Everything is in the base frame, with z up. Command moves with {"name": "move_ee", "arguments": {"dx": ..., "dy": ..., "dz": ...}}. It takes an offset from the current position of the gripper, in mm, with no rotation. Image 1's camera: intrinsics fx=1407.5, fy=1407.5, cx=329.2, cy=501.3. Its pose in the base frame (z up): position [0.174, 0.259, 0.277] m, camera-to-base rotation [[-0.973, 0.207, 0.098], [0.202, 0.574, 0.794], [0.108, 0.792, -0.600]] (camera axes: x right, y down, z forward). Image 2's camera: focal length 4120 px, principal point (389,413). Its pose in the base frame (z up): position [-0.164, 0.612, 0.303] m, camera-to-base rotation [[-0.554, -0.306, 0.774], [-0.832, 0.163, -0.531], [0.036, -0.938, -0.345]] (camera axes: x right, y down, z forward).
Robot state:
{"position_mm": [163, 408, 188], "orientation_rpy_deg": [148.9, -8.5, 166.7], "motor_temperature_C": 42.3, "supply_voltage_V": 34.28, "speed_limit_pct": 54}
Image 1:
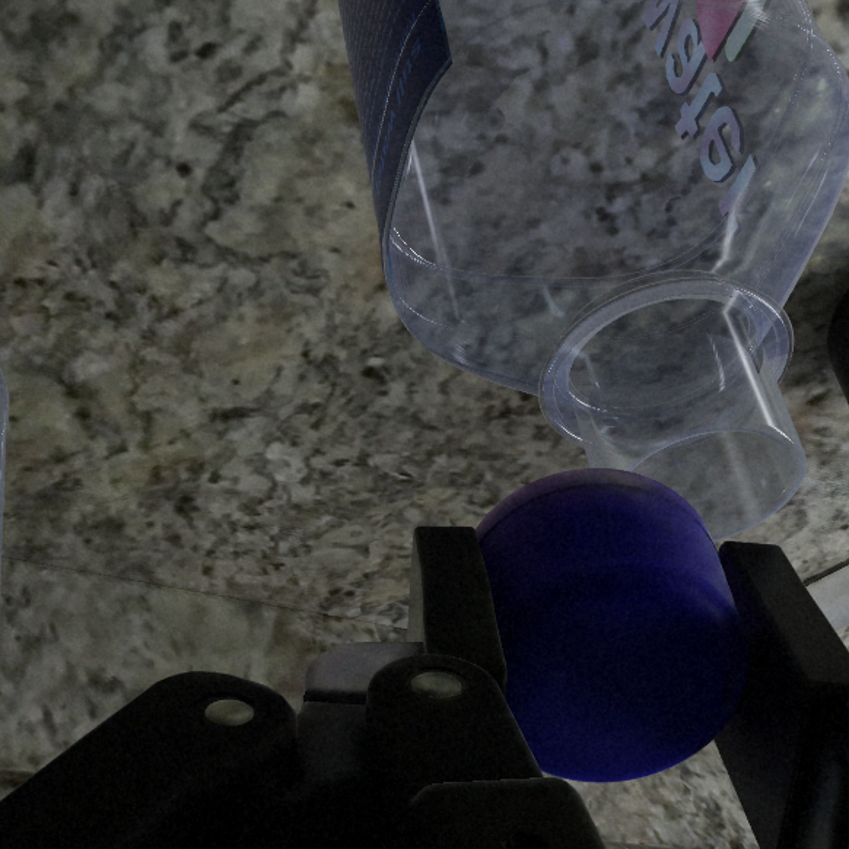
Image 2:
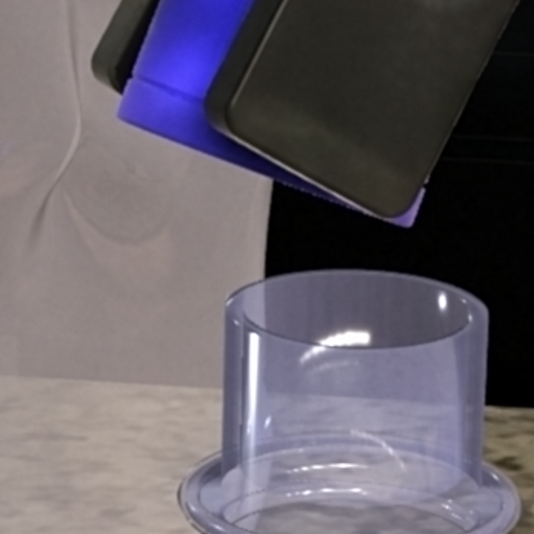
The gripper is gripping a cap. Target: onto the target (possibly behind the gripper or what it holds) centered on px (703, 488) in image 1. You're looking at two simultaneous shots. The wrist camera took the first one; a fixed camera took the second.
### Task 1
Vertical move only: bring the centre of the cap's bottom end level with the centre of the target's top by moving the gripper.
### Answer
{"name": "move_ee", "arguments": {"dx": 0, "dy": 0, "dz": -9}}
